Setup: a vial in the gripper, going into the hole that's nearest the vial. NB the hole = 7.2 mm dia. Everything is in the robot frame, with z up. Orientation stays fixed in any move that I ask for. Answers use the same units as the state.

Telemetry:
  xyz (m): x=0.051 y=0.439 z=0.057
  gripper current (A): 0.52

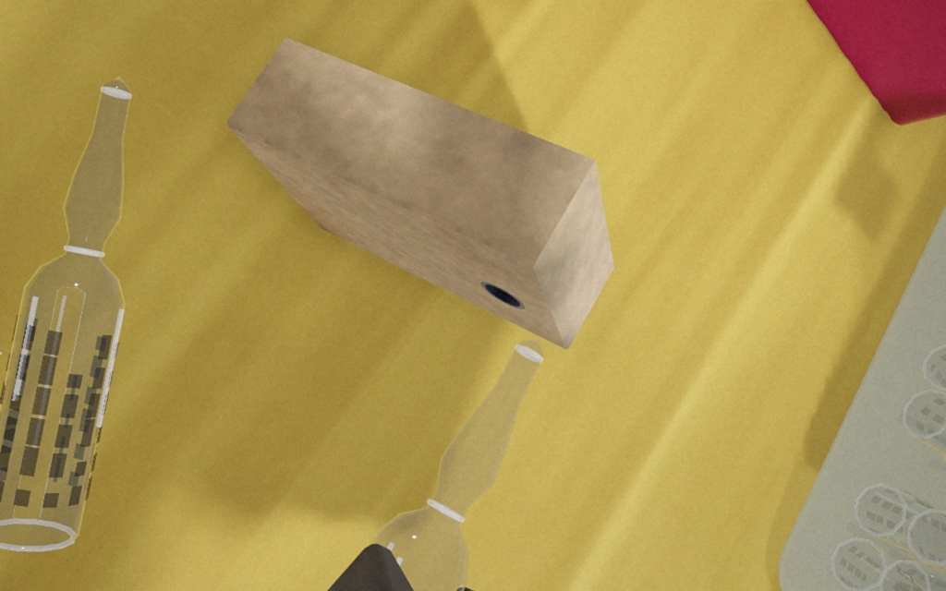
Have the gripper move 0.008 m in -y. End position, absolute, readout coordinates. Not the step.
x=0.051 y=0.431 z=0.057
